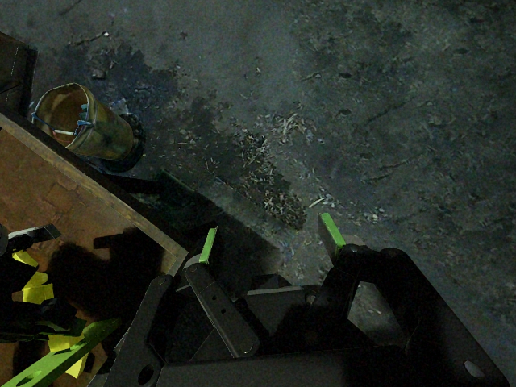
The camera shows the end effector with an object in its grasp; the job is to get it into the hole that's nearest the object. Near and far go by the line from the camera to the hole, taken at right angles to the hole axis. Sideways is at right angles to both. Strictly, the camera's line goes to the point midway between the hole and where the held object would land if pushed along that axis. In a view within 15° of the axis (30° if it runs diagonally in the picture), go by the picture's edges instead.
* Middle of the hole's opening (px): (70, 347)
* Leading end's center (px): (68, 345)

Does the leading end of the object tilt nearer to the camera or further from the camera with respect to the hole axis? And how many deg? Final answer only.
0°

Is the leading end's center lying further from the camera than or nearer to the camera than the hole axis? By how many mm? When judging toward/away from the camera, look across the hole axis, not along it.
Can't tell exactly from this view: somewhere between 23.0 mm nearer and 3.0 mm nearer. I'd look again from closer, or from another side.
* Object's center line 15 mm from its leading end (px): (66, 336)
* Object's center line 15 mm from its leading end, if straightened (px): (66, 336)

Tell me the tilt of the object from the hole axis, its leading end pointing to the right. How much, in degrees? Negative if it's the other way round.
+3
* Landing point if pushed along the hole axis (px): (69, 350)
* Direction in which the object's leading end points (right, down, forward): [0.27, 0.96, 0.00]
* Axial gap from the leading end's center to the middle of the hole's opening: 8.5 mm
